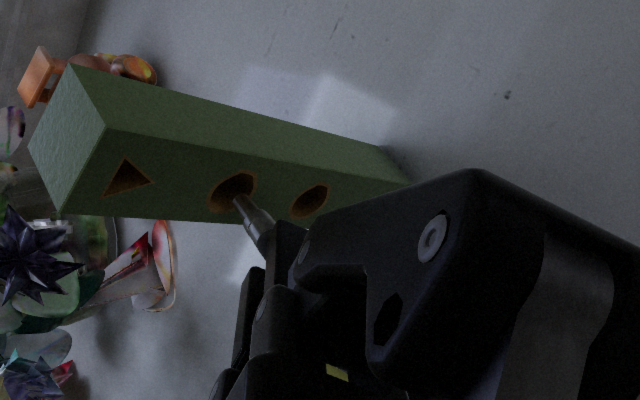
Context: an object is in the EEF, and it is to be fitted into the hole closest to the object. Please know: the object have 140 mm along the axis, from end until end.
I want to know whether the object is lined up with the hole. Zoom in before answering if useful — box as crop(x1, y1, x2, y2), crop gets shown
crop(190, 150, 310, 270)
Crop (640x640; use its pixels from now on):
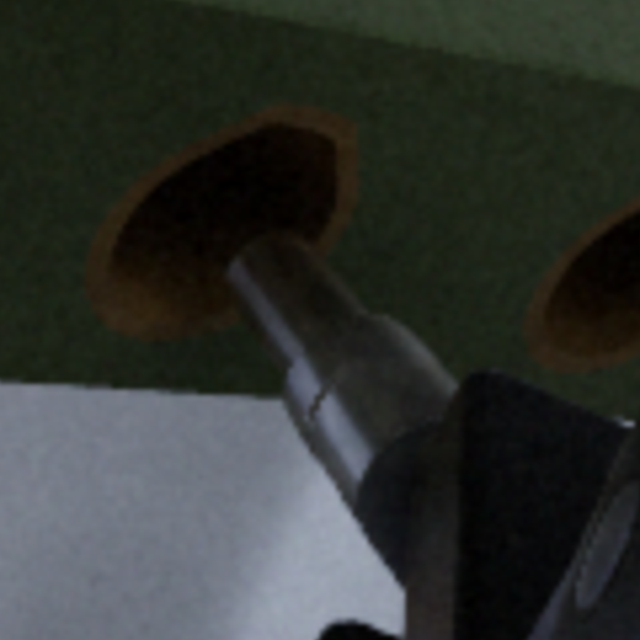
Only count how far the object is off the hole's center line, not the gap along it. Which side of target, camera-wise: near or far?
Far.
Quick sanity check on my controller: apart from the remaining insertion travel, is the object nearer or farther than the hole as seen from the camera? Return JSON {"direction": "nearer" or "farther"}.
{"direction": "farther"}
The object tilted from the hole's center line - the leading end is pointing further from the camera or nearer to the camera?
further
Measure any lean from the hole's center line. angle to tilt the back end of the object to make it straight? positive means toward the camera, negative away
-12°
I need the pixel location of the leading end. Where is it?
[268, 270]
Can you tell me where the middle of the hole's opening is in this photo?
[230, 224]
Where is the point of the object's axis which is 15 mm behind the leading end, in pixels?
[378, 410]
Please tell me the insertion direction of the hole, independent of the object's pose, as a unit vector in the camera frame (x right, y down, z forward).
[-0.54, -0.67, 0.50]
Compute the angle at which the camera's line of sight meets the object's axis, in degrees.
43°
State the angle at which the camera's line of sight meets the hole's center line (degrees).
54°
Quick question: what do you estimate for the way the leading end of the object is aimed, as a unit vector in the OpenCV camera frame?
[-0.51, -0.54, 0.67]
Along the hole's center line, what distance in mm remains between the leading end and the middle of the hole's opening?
2.9 mm
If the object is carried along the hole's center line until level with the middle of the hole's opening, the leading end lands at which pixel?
[245, 238]
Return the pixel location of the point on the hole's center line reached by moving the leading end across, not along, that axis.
[253, 257]
